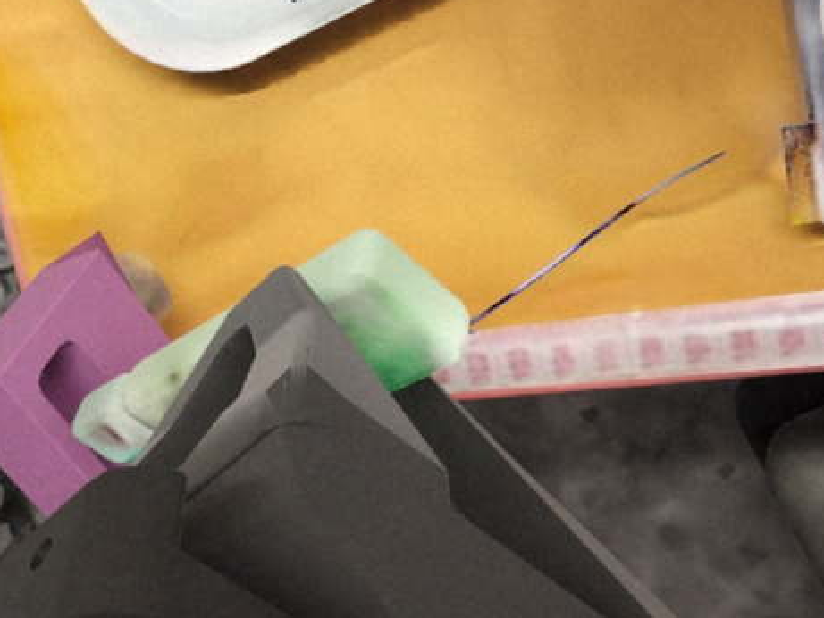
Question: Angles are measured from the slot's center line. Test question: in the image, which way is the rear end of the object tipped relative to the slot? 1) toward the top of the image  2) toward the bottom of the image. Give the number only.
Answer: 1
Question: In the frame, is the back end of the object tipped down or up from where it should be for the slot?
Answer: up
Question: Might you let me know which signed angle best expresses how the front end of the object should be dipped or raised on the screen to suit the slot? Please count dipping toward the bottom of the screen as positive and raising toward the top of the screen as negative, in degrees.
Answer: -9.8°
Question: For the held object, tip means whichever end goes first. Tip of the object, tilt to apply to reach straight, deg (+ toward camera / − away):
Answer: 6.2°
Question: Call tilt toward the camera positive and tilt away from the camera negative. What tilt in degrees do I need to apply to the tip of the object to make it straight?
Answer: +6.2°
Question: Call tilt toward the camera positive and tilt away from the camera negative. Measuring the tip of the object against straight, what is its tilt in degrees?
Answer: -6.2°
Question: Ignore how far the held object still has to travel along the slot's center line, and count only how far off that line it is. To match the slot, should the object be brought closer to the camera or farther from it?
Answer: Farther
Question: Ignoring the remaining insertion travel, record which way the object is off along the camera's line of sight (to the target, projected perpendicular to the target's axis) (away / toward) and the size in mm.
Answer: Toward, 1.3 mm
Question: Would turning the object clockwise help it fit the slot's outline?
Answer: Yes.
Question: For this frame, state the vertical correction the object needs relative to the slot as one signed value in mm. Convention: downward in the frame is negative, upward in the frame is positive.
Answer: +8.7 mm
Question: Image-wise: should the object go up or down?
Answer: Up
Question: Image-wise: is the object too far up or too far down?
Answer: Too far down
